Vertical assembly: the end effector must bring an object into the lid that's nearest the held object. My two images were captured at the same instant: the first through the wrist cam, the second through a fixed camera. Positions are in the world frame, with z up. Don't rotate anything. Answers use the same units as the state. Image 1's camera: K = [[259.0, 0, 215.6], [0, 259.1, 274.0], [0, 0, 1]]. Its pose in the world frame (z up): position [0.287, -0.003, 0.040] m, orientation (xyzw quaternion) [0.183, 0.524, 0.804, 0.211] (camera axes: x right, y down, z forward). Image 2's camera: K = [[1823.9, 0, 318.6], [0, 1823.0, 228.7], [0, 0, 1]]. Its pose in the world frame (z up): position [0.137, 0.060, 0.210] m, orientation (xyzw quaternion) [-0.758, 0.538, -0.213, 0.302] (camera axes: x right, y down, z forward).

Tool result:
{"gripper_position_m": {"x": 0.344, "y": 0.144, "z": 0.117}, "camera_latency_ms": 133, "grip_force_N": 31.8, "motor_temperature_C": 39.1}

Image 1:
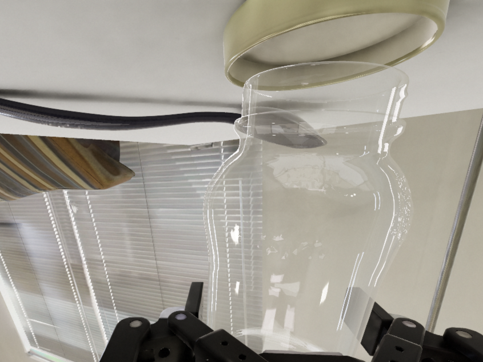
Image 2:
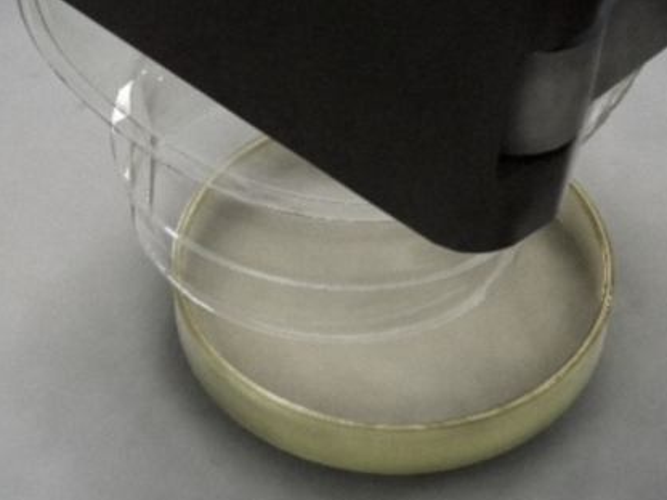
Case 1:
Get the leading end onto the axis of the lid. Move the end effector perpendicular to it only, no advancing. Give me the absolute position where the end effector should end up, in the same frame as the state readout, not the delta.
{"x": 0.342, "y": 0.133, "z": 0.117}
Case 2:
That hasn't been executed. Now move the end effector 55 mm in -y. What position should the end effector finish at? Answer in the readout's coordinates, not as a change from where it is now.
{"x": 0.344, "y": 0.089, "z": 0.117}
